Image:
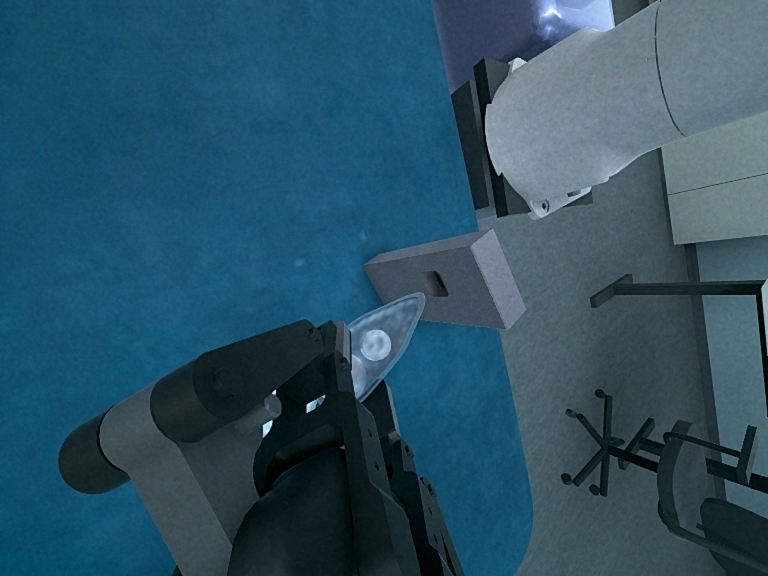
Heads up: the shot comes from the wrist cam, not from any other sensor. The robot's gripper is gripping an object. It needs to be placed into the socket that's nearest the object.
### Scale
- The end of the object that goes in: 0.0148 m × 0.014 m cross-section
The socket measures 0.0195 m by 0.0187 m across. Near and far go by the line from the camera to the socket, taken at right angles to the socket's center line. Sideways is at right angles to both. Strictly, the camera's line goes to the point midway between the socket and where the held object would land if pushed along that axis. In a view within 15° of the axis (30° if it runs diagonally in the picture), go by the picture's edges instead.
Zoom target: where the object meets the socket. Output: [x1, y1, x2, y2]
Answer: [350, 250, 470, 370]
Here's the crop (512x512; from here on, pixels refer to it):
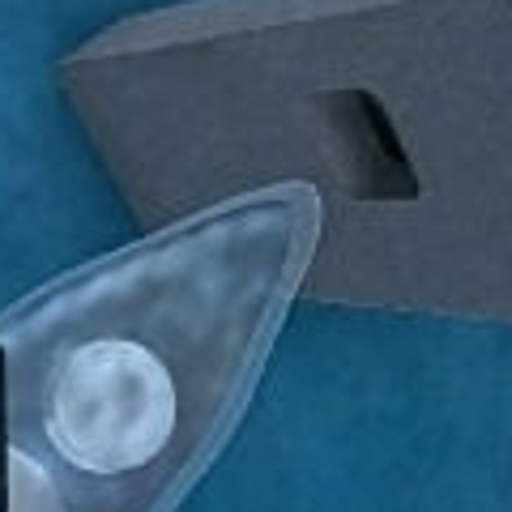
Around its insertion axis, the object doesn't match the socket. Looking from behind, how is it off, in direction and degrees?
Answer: Counter-clockwise by 19°
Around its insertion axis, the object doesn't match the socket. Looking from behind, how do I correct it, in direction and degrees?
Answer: Clockwise by 19°
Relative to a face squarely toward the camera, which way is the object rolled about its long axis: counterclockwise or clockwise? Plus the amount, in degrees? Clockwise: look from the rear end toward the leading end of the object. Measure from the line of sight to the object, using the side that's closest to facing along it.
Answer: 7° clockwise
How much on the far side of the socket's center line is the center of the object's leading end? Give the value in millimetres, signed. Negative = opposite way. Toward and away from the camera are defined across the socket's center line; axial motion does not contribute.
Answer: -0.2
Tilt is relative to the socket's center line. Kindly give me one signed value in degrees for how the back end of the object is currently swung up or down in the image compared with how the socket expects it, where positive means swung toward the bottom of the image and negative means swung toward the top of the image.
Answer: +4°
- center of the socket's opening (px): [357, 145]
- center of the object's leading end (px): [299, 196]
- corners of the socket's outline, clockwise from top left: [291, 94], [372, 86], [427, 200], [344, 199]
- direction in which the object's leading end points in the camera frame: [0.67, -0.59, 0.46]
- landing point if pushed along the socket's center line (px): [359, 146]
